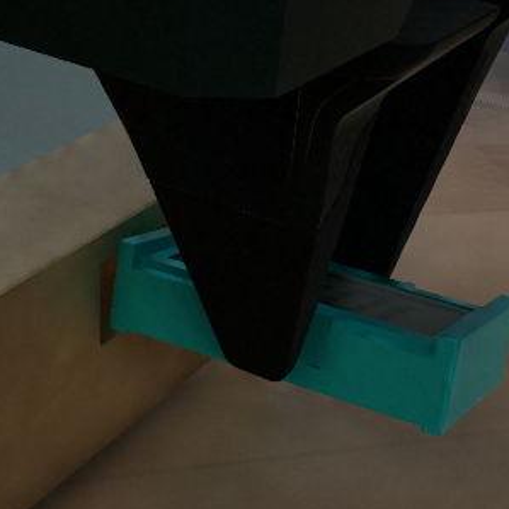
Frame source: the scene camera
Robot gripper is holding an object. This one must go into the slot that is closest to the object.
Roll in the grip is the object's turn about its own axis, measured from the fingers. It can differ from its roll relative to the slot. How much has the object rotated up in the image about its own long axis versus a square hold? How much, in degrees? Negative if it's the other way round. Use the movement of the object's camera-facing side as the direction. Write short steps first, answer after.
Across its leading end, its midline runs from x=158, y=309 to x=170, y=225
Square in the fingers, that would run from x=163, y=306 to x=165, y=227
So it's rolled about 11° up in the image
So: 11
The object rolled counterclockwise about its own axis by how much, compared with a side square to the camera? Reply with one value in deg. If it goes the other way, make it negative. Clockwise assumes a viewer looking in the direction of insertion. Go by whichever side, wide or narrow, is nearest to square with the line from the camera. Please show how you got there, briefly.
Across its leading end, its midline runs from x=158, y=309 to x=170, y=225
Square to the camera, that would run from x=151, y=309 to x=177, y=226
So it's rolled about 18° counterclockwise
So: 18
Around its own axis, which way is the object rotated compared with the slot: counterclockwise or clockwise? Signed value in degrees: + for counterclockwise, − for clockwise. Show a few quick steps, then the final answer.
Across its leading end, its midline runs from x=158, y=309 to x=170, y=225
Matched to the slot, that would run from x=163, y=306 to x=164, y=228
So it's rolled about 13° clockwise
So: -13
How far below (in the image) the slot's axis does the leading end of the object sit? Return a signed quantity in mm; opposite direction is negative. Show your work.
Leading end at x=164, y=267, slot at x=155, y=268
Gap along the axis ≈ 1.9 mm
Pushed straight in, it lands at x=155, y=264
Its miss has a component of 3.7 px up in the image
Scale that way ≈ 5.41 px/mm
Offset = 3.7 / 5.41 = 0.7 mm
So: -0.7
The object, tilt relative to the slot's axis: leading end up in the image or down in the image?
down
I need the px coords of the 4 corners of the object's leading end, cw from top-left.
x=118, y=239, x=215, y=214, x=203, y=292, x=106, y=328
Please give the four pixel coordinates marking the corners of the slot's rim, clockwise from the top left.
x=100, y=263, x=207, y=196, x=203, y=273, x=99, y=347
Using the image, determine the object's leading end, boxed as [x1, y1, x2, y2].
[106, 214, 215, 328]
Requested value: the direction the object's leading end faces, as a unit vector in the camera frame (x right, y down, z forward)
[-0.89, -0.25, 0.38]
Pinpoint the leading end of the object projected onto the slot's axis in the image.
x=164, y=271
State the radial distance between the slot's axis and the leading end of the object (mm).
0.9
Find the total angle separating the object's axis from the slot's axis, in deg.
2
